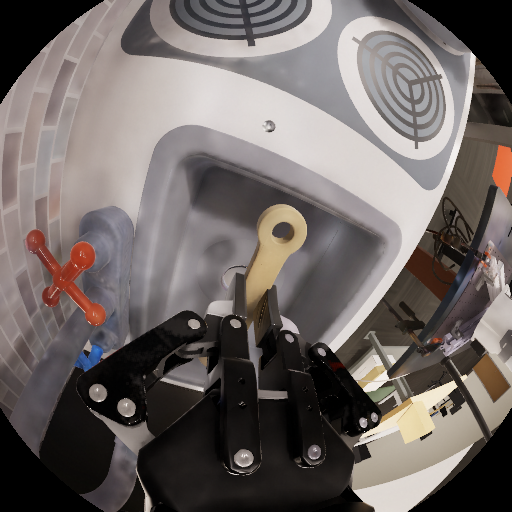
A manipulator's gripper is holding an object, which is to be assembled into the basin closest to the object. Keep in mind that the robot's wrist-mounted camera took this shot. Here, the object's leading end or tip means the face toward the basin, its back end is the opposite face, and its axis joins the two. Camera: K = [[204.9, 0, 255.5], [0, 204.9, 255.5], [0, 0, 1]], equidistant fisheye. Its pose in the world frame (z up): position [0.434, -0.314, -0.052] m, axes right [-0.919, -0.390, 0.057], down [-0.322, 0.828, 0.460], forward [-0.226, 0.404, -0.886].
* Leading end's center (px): (241,308)
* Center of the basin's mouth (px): (239,327)
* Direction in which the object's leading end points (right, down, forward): [-0.05, -0.45, 0.89]
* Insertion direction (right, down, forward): [-0.06, -0.46, 0.89]
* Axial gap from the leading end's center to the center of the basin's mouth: 3.8 mm
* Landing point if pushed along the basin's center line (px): (241,305)
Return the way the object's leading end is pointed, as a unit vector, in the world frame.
[-0.01, 0.00, -1.00]
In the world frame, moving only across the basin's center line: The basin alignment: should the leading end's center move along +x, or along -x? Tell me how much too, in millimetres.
7.3 mm -x
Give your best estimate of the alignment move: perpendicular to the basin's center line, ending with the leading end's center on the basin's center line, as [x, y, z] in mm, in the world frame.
[-7.3, 23.7, 0.0]
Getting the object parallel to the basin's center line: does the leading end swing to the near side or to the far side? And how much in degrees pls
0 degrees
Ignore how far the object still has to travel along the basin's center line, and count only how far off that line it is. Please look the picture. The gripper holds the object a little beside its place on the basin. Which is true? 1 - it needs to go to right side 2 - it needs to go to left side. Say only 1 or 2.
2
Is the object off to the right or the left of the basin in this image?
The right
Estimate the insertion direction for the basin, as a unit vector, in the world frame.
[0.00, 0.00, -1.00]
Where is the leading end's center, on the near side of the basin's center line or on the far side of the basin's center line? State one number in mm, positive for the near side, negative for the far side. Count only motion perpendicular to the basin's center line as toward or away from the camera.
+24.8
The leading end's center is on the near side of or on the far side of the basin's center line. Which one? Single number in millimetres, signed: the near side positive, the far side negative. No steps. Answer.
+24.8
